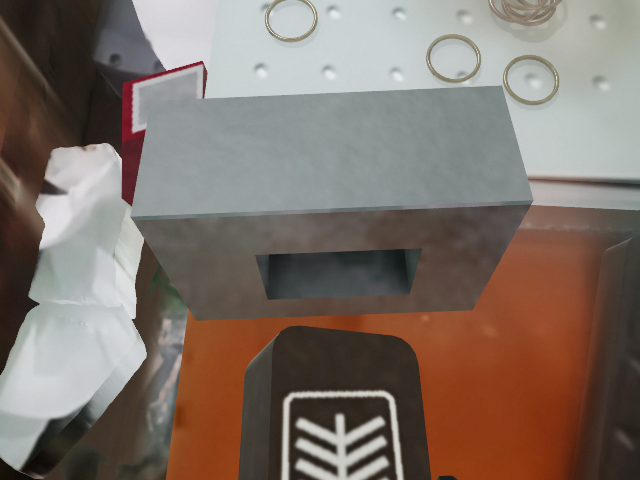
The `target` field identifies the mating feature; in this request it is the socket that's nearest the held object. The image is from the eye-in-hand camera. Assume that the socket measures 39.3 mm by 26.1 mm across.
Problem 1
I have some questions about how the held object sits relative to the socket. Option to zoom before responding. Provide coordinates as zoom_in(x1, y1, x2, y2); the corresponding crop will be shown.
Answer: zoom_in(190, 170, 500, 480)
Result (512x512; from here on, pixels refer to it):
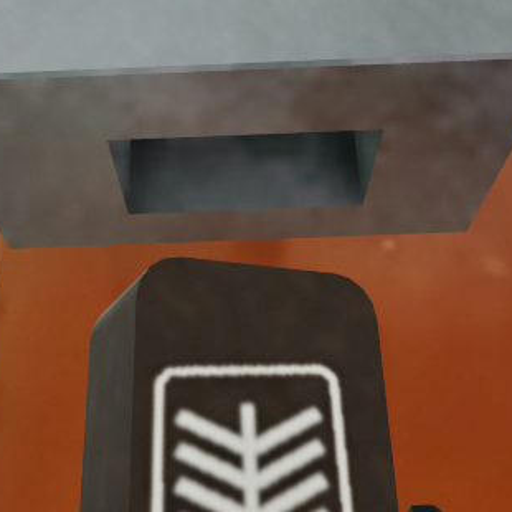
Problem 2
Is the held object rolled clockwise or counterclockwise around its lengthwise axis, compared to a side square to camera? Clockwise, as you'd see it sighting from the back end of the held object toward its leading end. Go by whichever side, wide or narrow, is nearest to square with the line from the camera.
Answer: clockwise
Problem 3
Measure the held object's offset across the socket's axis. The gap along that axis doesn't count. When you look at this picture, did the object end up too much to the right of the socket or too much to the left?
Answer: left
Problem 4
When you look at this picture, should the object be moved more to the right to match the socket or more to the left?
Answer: right
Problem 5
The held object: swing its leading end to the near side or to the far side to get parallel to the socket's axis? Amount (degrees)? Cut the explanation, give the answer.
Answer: far side, 1°
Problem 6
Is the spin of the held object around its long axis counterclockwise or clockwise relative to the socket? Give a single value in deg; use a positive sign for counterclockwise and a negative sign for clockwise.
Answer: -24
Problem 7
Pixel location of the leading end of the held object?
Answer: [228, 289]
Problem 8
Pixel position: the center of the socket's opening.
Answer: [245, 175]
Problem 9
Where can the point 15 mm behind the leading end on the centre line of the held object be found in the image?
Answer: [232, 396]
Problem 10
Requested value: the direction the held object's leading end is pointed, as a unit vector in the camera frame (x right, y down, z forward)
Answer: [-0.03, -0.88, 0.48]
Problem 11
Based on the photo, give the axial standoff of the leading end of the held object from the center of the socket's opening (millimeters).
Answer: 18.2 mm
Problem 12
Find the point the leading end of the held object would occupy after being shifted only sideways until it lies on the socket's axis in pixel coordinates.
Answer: [250, 288]
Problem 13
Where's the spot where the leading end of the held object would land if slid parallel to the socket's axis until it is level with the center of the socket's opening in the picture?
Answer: [224, 175]
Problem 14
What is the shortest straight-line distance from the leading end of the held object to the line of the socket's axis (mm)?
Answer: 3.2 mm
